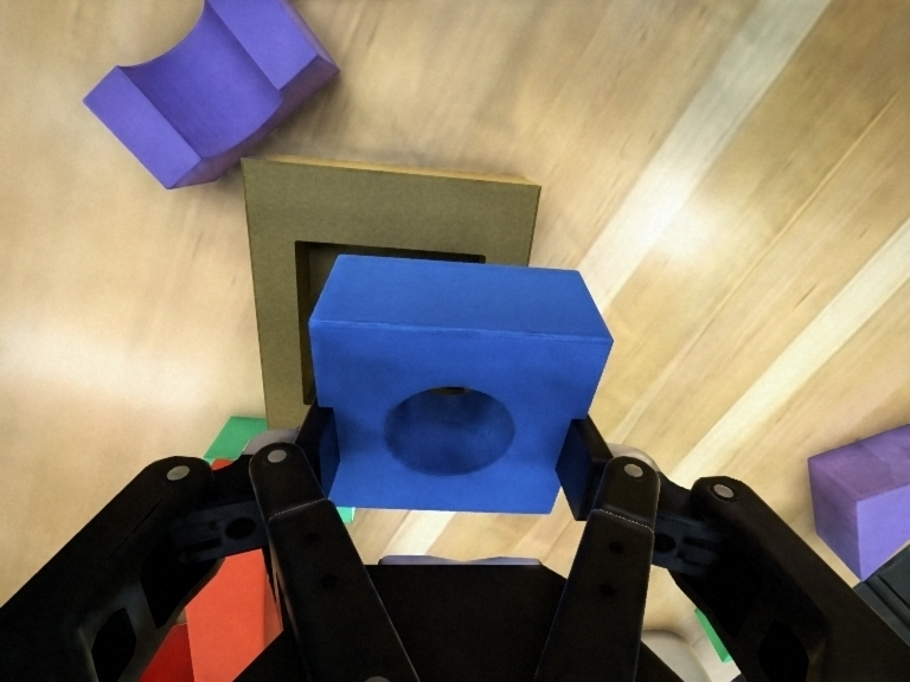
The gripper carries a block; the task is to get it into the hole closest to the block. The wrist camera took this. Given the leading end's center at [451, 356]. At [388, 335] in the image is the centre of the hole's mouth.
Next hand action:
Tilt the block's rear end 12° toward the camera, pivoting on its leading end. Shift the block 24.8 mm left and 9.2 mm away from the camera. Then slide it straight in.
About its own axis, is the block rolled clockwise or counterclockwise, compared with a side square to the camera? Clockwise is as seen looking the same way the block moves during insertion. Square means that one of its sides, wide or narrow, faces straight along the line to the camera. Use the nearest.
clockwise
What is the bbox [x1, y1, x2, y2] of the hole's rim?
[293, 239, 486, 413]
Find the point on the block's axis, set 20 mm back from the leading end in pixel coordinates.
[451, 395]
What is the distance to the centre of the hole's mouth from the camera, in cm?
19.7 cm
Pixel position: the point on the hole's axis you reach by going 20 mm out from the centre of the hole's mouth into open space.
[384, 355]
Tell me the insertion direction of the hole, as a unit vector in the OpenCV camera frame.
[-0.04, -0.42, 0.91]
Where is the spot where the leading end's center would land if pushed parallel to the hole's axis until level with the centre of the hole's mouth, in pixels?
[448, 320]
